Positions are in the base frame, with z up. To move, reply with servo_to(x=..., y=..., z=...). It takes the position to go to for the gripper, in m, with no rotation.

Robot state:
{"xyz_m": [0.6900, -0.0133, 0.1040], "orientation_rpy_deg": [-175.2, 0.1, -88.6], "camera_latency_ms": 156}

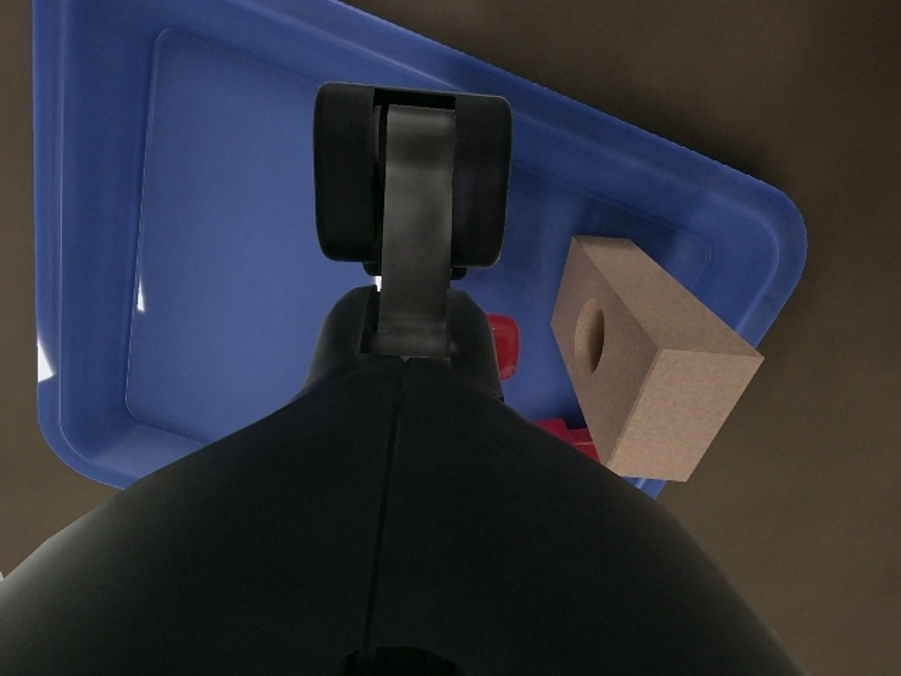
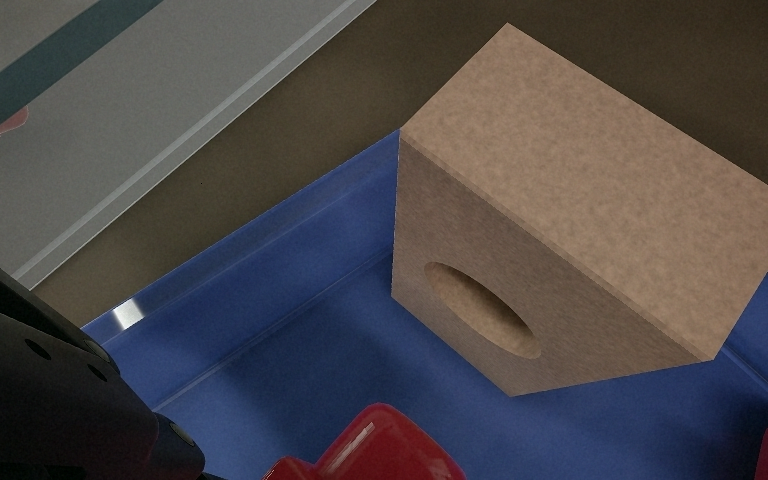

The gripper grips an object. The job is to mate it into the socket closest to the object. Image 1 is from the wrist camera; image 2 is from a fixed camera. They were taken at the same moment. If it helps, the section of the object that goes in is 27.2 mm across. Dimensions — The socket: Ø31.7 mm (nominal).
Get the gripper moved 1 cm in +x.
servo_to(x=0.7000, y=-0.0133, z=0.1040)
